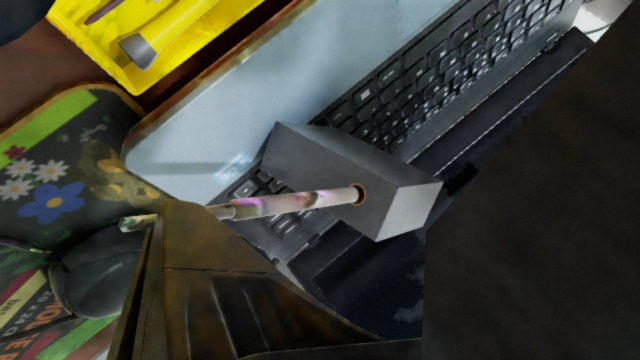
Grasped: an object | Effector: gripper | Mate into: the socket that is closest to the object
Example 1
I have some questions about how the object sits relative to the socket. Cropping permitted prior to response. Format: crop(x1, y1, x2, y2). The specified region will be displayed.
crop(300, 140, 410, 250)
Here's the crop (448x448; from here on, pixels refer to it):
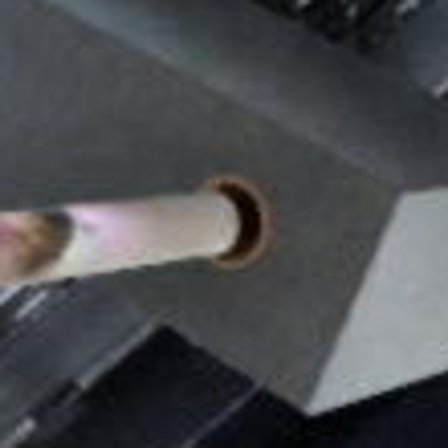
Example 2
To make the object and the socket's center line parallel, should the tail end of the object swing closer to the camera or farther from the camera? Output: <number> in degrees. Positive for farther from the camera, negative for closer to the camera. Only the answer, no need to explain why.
0.8
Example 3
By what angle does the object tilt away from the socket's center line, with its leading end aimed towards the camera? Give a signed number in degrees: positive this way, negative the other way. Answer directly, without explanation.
-0.8
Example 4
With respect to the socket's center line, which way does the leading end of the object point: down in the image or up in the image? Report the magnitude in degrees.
0.1 degrees down
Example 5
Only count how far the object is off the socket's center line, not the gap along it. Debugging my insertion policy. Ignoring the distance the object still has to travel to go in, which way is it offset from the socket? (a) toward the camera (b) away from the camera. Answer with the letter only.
a
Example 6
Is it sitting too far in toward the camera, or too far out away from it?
Too far in toward the camera
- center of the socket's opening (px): (227, 222)
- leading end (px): (216, 222)
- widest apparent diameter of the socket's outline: 78 px
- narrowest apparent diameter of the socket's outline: 67 px
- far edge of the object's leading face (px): (190, 225)
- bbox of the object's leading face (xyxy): [190, 191, 243, 252]
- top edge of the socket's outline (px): (222, 183)
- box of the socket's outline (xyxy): [194, 183, 261, 260]
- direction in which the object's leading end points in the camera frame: [0.55, -0.04, 0.83]
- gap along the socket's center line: 12 mm
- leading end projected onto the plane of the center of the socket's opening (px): (272, 214)
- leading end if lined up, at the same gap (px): (170, 229)
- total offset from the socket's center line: 6 mm
